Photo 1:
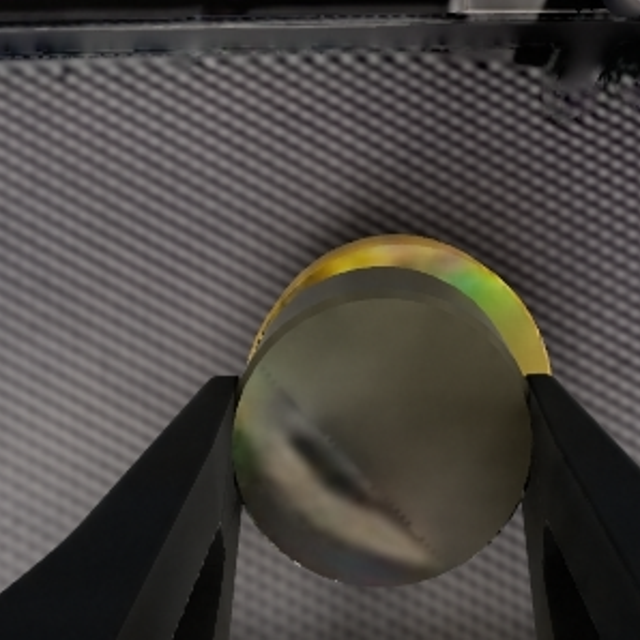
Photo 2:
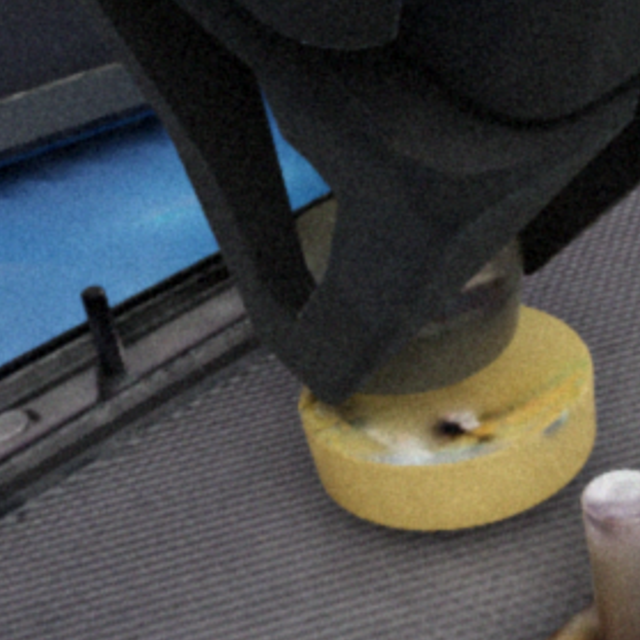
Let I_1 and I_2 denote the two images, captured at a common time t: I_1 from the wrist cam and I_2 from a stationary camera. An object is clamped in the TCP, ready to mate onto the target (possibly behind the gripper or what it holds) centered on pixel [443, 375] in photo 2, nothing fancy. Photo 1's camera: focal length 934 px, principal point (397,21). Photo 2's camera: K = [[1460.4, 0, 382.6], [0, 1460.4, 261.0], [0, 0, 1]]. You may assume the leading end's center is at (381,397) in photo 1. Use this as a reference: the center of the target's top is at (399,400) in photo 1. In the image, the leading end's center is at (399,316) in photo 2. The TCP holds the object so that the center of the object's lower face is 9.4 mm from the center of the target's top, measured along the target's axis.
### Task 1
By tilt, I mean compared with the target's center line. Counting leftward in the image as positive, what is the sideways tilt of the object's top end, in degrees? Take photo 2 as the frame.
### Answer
-4°
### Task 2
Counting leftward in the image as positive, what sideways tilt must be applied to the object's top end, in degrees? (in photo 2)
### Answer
4°
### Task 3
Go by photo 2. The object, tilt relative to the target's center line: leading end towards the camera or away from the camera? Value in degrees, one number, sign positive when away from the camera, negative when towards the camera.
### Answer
8
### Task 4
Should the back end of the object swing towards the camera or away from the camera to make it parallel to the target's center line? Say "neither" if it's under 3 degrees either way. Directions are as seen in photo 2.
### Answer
away
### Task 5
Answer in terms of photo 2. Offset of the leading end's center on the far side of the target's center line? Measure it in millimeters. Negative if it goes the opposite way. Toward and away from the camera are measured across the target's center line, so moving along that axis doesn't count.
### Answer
1.1
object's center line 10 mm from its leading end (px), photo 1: (382,443)
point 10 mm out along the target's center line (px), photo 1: (404,429)
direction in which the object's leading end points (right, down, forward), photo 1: [-0.03, -0.08, 1.00]
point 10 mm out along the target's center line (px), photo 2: (431,310)
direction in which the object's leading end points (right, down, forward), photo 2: [0.09, 0.80, 0.59]
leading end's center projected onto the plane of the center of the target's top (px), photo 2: (411,376)
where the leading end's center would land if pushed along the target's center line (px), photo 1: (378,373)
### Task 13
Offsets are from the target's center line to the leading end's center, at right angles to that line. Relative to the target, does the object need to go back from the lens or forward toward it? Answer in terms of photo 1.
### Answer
Back from the lens, 3.7 mm.
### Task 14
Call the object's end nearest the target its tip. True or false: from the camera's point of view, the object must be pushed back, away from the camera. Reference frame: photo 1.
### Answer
True
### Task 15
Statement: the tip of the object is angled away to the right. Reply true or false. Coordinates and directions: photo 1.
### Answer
true
